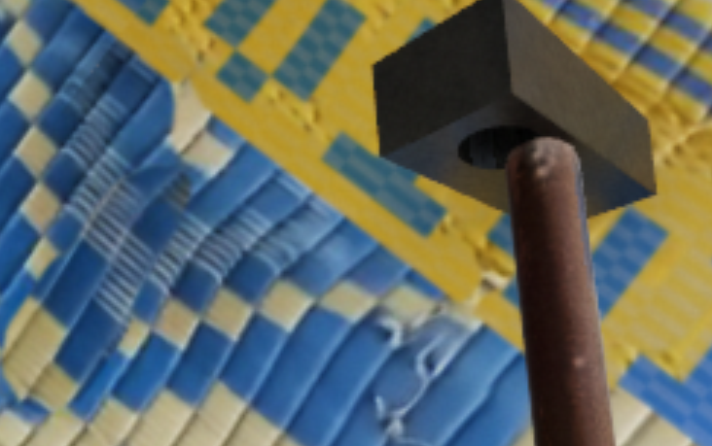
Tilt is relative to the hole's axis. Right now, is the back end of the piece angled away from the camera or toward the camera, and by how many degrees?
Toward the camera, 6 degrees
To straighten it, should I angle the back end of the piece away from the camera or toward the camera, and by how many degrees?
Away from the camera, 6 degrees
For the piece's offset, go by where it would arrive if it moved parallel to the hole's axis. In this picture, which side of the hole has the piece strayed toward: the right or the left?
It has strayed toward the right.
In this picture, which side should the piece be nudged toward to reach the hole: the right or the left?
It should be nudged toward the left.
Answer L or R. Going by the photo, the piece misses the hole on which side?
R
